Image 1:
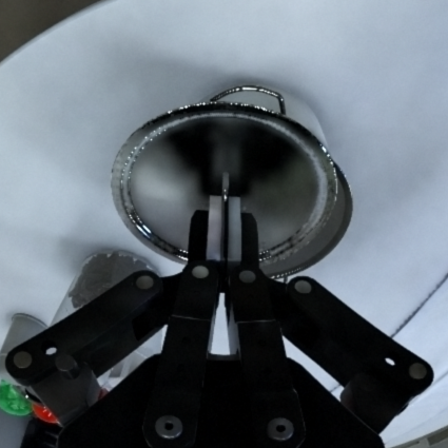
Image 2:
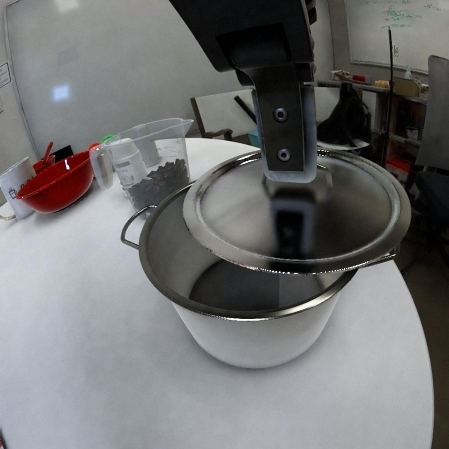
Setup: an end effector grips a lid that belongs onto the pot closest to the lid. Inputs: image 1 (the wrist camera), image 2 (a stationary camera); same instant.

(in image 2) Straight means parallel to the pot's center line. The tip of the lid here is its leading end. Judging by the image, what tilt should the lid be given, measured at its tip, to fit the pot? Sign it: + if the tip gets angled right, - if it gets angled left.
-3°
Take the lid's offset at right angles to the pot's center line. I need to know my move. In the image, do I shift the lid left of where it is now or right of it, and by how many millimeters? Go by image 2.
Left of it, 20.0 mm
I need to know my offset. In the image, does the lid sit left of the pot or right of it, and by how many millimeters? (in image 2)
Right of it, 20.0 mm
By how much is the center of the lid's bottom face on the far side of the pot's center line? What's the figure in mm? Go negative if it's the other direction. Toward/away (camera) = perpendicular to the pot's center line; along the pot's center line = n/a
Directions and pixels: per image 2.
11.6
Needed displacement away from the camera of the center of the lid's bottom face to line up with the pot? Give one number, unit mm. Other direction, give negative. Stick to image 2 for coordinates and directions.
-11.6
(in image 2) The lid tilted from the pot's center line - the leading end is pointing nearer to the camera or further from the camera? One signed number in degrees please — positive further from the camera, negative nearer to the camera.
0
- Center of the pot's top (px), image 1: (253, 220)
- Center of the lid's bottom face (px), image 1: (223, 196)
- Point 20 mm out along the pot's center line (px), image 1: (255, 249)
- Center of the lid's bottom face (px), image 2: (296, 189)
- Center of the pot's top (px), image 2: (250, 212)
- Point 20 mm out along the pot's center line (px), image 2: (246, 168)
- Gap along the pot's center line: 4.7 mm
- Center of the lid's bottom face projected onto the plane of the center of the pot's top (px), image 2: (296, 198)
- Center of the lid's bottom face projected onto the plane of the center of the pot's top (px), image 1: (223, 190)
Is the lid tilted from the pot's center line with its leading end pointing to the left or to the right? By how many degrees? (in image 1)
0°
